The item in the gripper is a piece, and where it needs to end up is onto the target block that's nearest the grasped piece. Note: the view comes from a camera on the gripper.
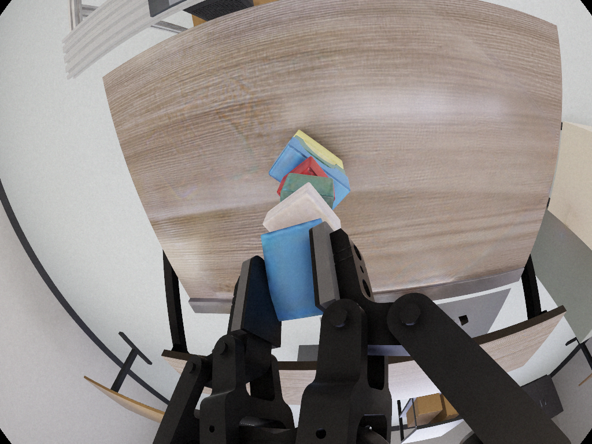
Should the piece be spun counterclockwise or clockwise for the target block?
Counterclockwise
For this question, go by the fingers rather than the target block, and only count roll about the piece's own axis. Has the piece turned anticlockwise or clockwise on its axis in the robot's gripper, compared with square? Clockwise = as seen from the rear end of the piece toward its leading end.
Clockwise
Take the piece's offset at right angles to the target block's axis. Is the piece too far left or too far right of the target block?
right
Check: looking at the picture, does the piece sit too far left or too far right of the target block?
Too far right
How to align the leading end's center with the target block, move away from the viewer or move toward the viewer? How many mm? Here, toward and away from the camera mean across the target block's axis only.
Toward, 3 mm
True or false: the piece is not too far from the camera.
False
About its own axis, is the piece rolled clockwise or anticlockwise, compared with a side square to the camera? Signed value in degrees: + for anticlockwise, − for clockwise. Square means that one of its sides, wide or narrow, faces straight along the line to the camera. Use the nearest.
27
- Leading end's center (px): [301, 250]
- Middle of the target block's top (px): [301, 229]
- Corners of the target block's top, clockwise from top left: [260, 225], [307, 191], [342, 233], [296, 261]
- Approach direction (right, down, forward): [0.10, -0.51, 0.86]
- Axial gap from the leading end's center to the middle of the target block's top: 13 mm
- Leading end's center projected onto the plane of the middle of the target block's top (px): [303, 234]
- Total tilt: 0 deg
